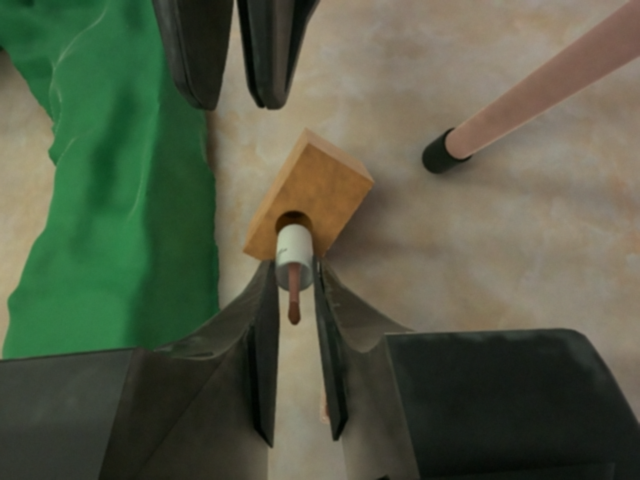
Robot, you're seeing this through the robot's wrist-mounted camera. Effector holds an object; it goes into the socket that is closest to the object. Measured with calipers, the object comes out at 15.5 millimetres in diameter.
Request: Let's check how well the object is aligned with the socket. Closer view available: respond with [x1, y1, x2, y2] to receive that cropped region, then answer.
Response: [200, 170, 350, 320]
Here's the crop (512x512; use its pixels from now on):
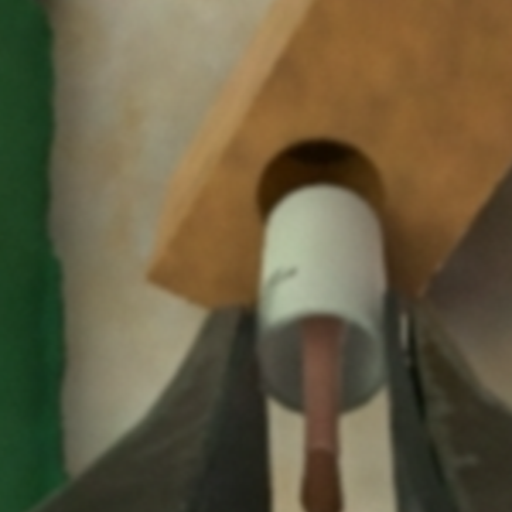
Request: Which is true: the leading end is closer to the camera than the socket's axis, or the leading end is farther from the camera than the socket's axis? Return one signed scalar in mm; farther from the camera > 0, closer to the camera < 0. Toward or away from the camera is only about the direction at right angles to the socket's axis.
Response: 4.6
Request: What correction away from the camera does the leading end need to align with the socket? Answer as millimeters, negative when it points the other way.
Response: -4.6
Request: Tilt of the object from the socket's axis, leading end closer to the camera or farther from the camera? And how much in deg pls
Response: 1° closer
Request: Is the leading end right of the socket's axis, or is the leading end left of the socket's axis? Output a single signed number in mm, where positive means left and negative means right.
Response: -0.3
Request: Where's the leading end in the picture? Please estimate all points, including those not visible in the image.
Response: (323, 235)
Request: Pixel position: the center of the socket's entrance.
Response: (320, 197)
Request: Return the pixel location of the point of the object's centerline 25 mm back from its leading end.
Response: (322, 334)
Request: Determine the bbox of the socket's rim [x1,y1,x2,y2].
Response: [256, 138, 385, 254]
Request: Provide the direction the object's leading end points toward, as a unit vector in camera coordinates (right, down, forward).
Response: [-0.06, -0.47, 0.88]
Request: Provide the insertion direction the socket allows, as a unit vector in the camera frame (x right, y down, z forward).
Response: [-0.07, -0.46, 0.88]
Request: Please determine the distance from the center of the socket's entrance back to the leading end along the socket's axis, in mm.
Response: 2.2
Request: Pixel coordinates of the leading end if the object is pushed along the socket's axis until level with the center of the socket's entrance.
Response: (323, 227)
